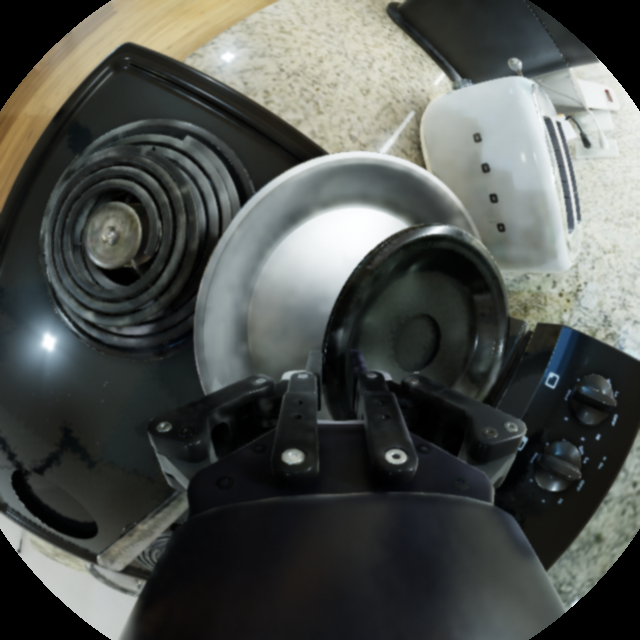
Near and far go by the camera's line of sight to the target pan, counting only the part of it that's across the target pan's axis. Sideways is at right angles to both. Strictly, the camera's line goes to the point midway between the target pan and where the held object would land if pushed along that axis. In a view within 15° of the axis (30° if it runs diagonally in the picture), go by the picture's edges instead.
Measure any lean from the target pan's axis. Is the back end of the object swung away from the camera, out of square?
No
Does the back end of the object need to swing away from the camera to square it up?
Yes
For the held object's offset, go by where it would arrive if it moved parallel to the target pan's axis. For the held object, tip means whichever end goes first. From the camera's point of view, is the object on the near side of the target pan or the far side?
The far side.
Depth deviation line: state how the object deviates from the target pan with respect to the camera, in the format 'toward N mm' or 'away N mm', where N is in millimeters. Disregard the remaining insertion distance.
away 14.0 mm
